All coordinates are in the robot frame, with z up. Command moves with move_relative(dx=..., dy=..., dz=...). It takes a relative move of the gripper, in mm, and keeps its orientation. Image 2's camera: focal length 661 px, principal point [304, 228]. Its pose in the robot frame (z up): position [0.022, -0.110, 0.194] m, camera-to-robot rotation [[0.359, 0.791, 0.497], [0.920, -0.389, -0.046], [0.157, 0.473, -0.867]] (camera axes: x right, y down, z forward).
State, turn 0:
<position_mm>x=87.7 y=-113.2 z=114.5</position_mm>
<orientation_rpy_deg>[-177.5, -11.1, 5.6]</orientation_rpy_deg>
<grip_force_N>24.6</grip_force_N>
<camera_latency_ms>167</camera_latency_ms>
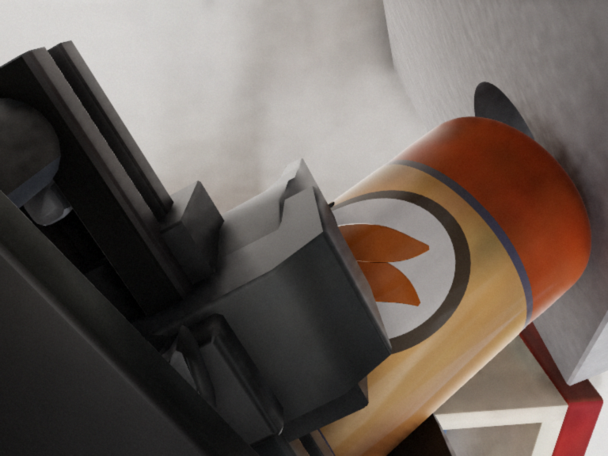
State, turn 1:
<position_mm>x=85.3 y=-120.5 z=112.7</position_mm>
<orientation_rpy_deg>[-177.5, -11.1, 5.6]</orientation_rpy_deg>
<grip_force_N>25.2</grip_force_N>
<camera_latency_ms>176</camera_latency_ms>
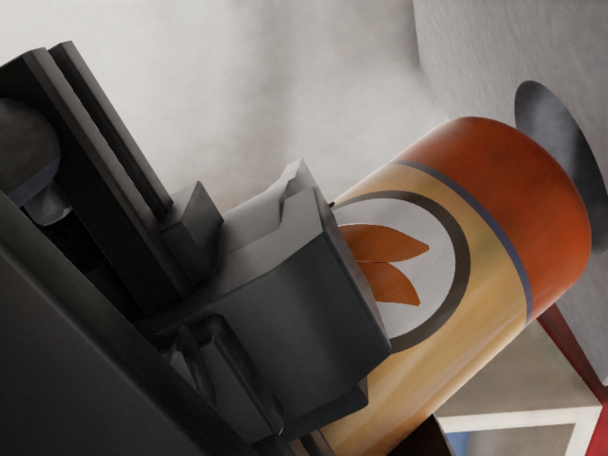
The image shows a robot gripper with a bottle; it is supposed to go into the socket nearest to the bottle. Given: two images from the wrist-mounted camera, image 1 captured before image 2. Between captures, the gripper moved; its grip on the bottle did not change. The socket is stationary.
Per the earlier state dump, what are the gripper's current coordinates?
x=85.3 y=-120.5 z=112.7
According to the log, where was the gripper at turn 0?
x=87.7 y=-113.2 z=114.5
